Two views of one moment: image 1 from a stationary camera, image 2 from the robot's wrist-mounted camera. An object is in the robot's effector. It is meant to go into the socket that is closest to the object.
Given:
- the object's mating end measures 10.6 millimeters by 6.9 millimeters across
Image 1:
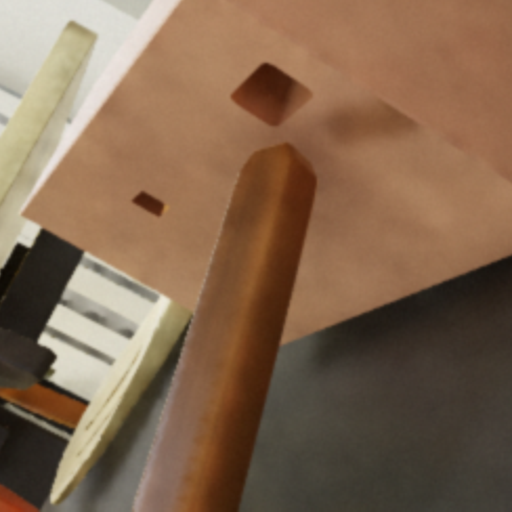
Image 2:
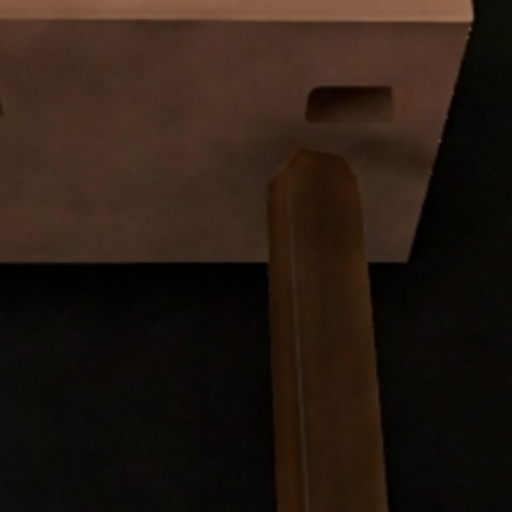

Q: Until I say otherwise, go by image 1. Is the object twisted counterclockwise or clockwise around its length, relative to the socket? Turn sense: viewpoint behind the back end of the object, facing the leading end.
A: Clockwise

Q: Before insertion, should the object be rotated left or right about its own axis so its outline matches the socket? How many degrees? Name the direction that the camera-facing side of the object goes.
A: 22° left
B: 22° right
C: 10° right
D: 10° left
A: A

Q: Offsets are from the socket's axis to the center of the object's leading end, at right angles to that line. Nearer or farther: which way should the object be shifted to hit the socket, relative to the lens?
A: Nearer

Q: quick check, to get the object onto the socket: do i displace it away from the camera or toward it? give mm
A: toward the camera, 6.6 mm
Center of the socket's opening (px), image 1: [270, 96]
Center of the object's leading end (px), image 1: [283, 155]
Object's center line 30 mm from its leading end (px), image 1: [226, 368]
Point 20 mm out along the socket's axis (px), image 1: [217, 220]
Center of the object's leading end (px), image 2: [311, 158]
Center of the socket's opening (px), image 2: [354, 105]
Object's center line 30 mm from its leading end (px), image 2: [323, 410]
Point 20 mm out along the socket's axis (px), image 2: [365, 257]
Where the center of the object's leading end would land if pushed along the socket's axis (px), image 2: [310, 132]
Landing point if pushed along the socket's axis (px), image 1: [292, 134]
